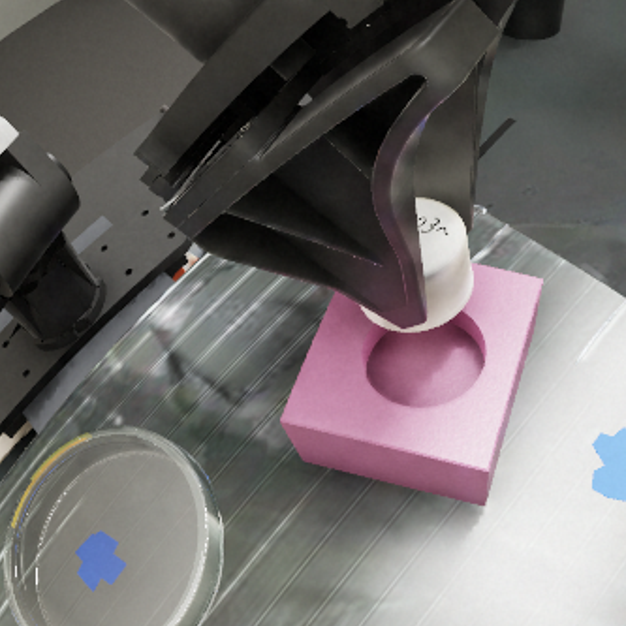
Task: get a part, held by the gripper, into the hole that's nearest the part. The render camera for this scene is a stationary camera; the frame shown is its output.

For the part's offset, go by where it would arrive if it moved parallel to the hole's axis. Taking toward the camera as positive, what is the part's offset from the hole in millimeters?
-24 mm
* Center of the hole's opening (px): (423, 351)
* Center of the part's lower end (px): (415, 285)
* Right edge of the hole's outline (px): (485, 345)
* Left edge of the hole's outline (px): (361, 359)
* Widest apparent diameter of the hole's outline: 125 px
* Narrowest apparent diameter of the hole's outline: 105 px
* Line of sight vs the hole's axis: 31°
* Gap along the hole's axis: 7 mm
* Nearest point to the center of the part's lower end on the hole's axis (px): (422, 341)
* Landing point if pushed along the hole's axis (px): (416, 296)
